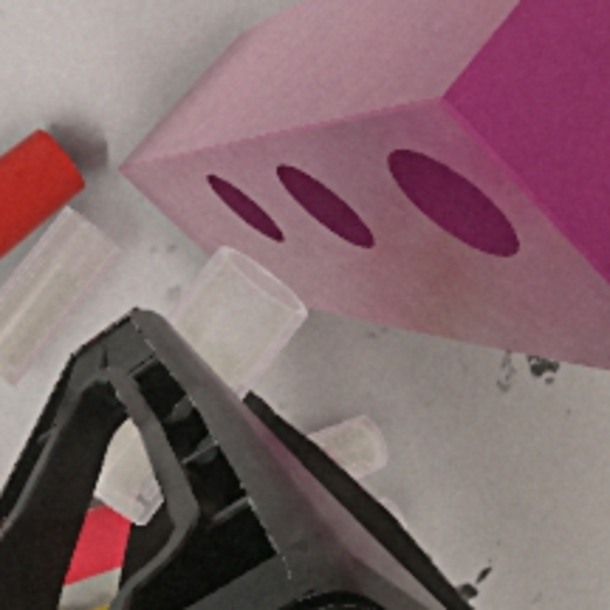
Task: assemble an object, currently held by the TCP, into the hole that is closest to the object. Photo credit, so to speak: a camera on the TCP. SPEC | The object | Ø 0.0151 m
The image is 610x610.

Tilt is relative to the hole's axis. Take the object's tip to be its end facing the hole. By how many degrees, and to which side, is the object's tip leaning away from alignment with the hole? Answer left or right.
2 degrees, left
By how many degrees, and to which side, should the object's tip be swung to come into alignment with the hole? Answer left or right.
2 degrees, right
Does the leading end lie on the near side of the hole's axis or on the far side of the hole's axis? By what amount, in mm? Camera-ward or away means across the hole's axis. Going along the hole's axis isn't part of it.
far side, 7.3 mm
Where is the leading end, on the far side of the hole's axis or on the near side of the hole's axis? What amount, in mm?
far side, 7.3 mm
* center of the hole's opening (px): (324, 207)
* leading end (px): (264, 280)
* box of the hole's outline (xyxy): [276, 164, 374, 248]
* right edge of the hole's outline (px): (372, 247)
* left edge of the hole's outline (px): (276, 167)
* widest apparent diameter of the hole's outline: 124 px
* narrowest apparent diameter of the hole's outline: 32 px
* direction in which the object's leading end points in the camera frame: [0.58, -0.73, 0.36]
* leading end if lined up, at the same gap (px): (269, 273)
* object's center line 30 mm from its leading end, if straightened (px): (122, 450)
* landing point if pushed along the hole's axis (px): (316, 217)
